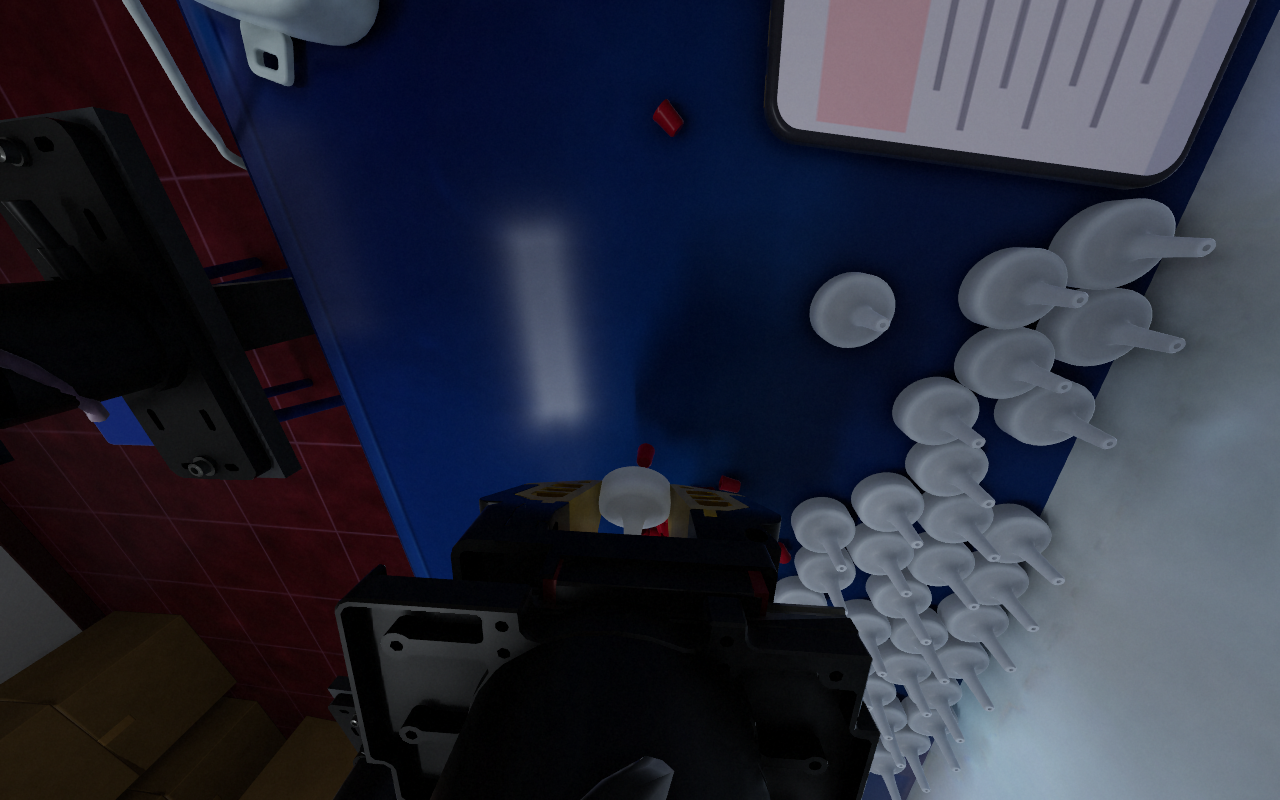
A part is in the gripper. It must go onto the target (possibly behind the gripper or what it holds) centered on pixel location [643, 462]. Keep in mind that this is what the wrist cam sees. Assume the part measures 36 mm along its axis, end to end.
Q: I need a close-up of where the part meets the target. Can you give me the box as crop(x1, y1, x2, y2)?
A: crop(570, 440, 680, 550)
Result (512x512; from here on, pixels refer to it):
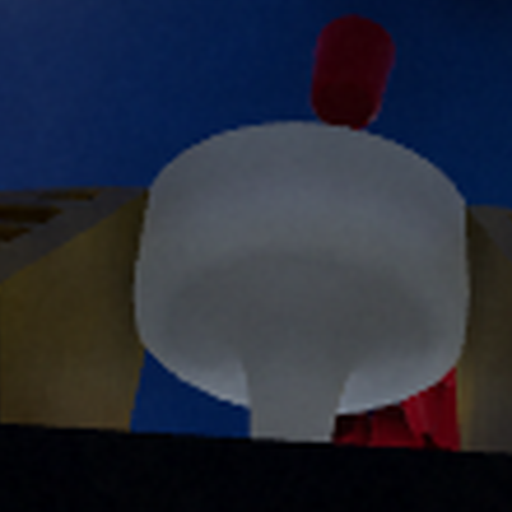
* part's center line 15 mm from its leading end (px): [296, 365]
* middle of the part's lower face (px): [307, 228]
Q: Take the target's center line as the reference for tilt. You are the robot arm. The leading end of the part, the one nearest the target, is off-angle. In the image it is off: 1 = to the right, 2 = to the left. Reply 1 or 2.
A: 2
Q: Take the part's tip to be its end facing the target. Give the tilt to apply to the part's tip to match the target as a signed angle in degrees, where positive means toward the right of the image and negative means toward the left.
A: +7°
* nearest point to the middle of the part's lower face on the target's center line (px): [334, 150]
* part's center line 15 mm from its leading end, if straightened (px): [284, 331]
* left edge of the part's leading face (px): [143, 206]
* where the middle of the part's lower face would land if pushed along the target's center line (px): [318, 181]
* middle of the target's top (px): [343, 105]
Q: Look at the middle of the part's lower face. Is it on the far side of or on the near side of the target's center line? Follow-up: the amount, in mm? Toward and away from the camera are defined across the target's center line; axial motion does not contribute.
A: 9.6 mm to the far side
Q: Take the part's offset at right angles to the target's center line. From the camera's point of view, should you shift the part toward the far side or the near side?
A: The near side
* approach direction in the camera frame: [0.13, -0.40, 0.91]
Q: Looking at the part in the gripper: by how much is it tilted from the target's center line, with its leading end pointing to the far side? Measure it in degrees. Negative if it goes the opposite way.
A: -16
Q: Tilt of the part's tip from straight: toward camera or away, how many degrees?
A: Toward, 16°
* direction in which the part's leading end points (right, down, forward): [0.06, -0.65, 0.76]
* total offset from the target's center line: 9.7 mm
